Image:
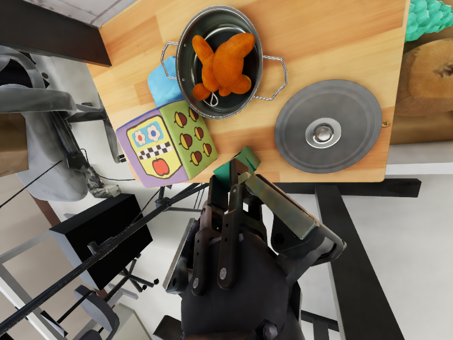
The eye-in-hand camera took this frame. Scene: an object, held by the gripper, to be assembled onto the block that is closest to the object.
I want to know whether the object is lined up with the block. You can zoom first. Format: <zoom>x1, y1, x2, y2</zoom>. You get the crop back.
<zoom>190, 120, 290, 220</zoom>
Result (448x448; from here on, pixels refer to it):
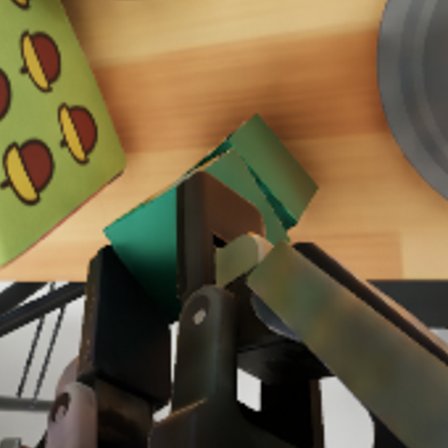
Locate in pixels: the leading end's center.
[219, 217]
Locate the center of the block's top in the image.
[223, 211]
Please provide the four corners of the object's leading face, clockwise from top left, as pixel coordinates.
[150, 195], [235, 145], [292, 241], [204, 283]
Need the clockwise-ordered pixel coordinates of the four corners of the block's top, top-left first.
[153, 200], [226, 138], [298, 224], [220, 278]
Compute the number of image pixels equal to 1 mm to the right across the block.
3.5
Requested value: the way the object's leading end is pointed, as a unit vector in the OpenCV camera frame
[0.41, -0.32, 0.86]
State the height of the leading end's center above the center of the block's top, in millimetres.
3.2
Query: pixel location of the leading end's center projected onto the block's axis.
[219, 215]
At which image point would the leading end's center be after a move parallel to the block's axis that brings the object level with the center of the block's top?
[223, 213]
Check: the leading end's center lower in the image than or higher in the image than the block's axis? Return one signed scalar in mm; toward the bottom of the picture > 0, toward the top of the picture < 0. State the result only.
0.5
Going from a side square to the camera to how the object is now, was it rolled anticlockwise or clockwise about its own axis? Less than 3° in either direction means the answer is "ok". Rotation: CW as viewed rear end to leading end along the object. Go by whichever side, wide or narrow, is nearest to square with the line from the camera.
clockwise
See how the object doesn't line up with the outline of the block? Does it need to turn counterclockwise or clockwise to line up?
counterclockwise
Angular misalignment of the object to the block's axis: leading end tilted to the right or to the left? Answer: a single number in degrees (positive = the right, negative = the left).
1
